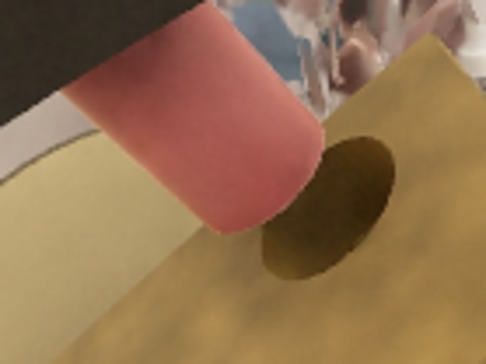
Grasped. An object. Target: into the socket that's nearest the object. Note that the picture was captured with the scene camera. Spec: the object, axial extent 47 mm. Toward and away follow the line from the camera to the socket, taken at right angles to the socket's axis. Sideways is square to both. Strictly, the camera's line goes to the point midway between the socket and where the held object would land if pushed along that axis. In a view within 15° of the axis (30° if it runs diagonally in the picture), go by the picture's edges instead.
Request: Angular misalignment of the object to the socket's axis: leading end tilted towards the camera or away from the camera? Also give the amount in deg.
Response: Away, 2°
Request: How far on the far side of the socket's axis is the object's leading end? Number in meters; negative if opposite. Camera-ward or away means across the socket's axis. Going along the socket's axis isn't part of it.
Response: 0.000
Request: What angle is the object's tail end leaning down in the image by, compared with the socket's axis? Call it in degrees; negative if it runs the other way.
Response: -4
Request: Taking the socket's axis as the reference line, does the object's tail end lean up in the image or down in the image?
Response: Up
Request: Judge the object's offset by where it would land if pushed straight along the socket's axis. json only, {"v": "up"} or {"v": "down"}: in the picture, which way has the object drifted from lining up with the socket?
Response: {"v": "down"}
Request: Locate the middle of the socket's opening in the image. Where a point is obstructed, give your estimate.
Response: (325, 206)
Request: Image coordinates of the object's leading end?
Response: (269, 179)
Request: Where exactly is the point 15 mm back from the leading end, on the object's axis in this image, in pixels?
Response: (172, 78)
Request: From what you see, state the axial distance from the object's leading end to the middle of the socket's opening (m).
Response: 0.007 m
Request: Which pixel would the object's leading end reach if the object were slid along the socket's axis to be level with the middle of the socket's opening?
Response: (314, 218)
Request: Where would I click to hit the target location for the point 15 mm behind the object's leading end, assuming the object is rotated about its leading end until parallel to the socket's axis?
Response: (162, 86)
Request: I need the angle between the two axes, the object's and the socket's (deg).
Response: 5°
